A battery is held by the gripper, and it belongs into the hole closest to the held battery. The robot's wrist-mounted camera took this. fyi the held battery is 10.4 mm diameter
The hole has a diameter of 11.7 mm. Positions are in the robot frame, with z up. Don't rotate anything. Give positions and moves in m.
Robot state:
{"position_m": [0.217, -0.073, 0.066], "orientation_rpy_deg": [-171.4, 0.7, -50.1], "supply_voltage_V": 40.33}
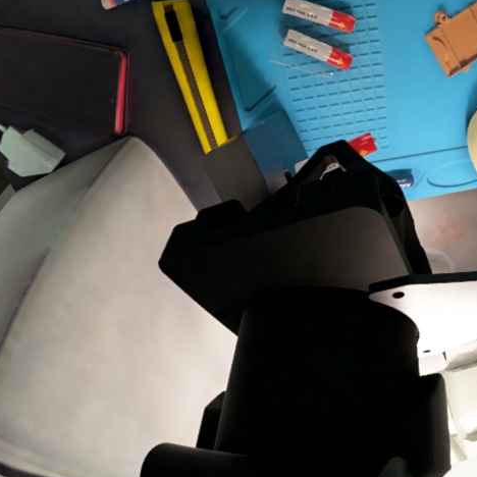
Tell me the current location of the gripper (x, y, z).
[0.217, -0.073, 0.066]

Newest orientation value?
[-171.4, 0.7, -50.1]
